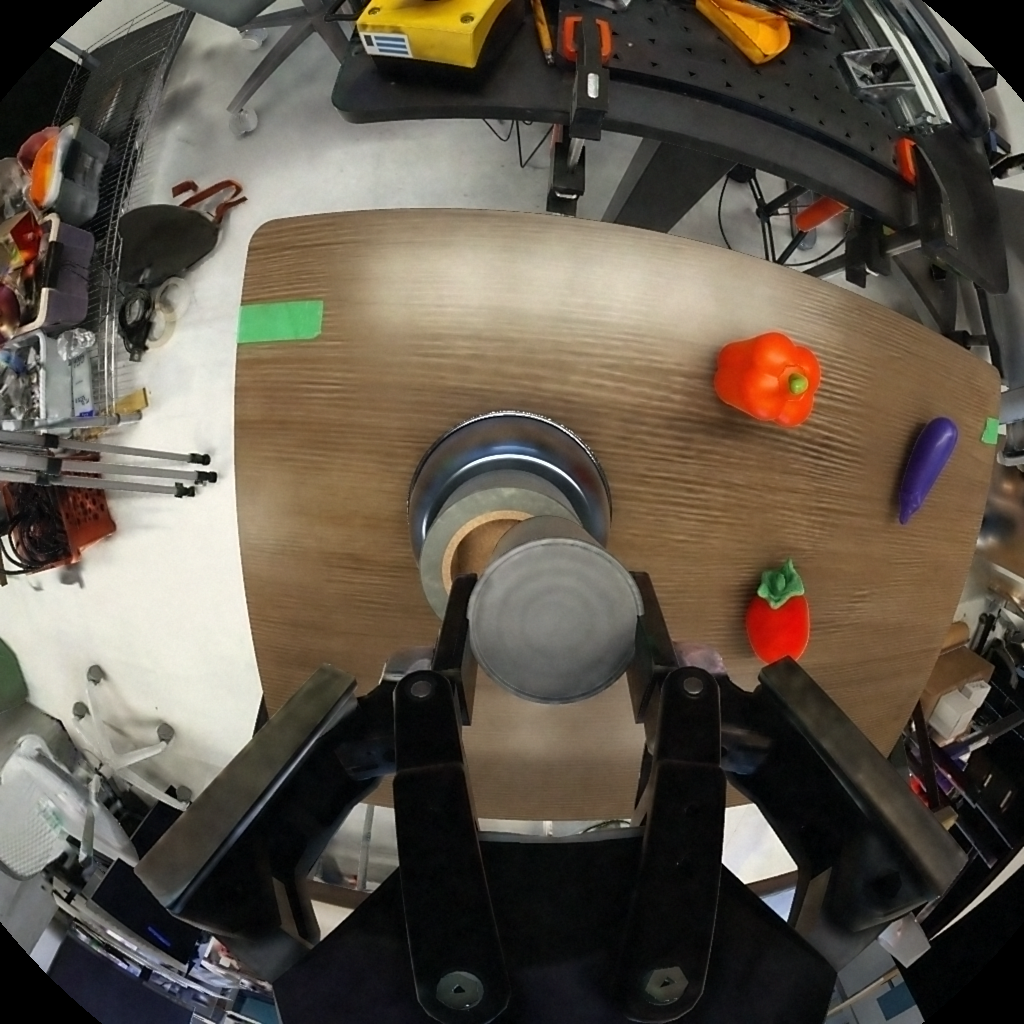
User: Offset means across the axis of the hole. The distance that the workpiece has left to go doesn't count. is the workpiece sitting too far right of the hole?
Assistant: yes
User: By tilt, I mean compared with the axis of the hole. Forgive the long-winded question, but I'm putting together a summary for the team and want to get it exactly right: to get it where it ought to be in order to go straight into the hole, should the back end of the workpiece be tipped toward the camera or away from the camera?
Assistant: Away
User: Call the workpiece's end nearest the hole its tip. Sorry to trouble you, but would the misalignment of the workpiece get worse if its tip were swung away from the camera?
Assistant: Yes
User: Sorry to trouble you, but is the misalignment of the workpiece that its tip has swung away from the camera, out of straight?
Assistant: Yes
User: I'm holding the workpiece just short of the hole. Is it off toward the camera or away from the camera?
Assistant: It's off toward the camera.
